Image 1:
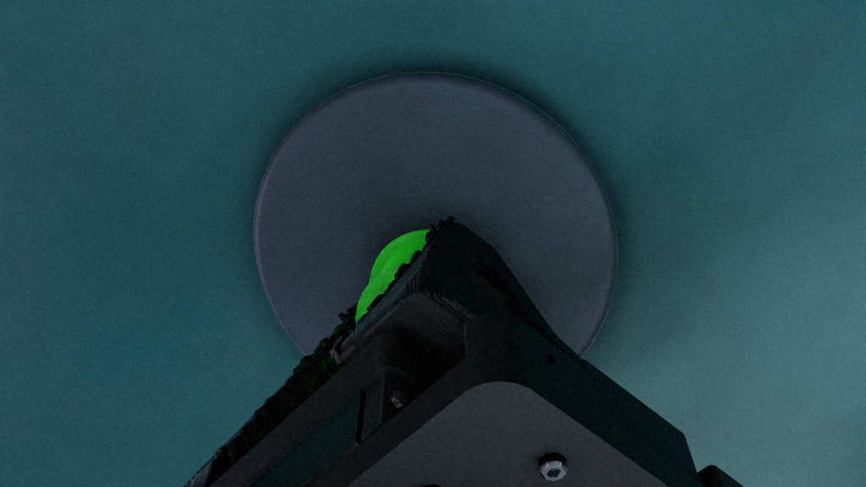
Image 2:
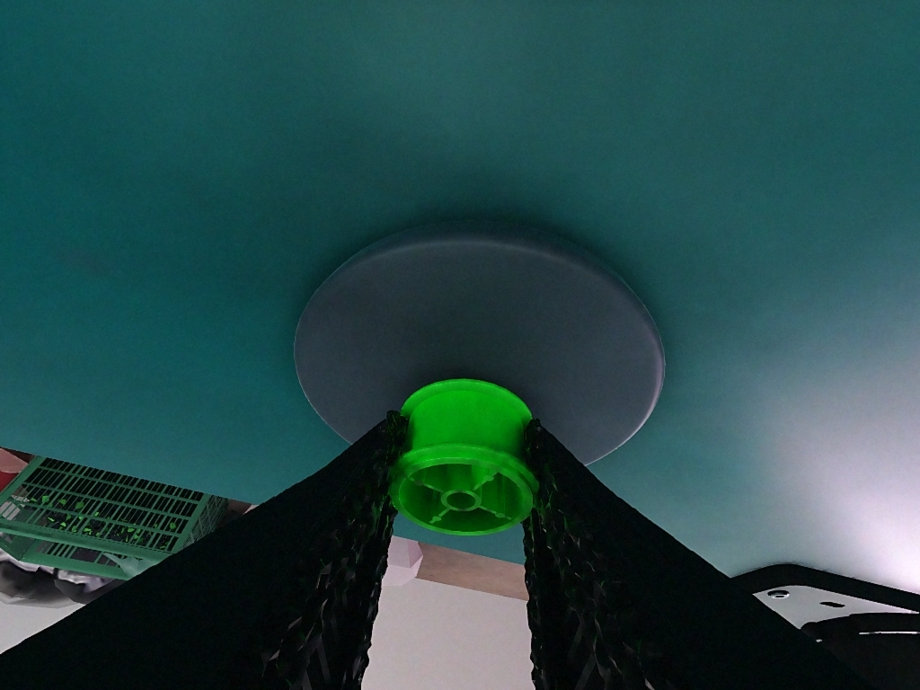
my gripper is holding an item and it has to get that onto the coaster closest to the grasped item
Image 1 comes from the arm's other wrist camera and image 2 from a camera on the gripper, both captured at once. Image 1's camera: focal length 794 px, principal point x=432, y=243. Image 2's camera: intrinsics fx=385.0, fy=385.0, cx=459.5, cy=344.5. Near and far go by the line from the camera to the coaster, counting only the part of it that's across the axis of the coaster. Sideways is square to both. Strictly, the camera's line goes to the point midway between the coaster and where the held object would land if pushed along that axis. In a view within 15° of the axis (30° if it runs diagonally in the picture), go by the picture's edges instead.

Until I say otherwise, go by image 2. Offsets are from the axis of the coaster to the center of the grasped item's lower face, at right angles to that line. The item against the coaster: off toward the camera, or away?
toward the camera
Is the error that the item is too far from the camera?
No
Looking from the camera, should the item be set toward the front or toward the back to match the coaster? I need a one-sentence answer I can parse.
It should be set toward the back.
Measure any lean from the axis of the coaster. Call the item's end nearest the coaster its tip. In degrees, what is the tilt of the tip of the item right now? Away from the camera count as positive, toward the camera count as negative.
+5°
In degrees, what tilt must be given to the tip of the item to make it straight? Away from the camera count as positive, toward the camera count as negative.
-5°
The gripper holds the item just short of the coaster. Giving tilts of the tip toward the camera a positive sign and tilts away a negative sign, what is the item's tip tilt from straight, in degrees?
-5°
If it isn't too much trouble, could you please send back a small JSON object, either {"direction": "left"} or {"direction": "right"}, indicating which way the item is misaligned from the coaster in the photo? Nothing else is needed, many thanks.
{"direction": "left"}
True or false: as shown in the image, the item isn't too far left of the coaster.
False
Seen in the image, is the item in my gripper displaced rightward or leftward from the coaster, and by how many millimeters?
Leftward, 1 mm
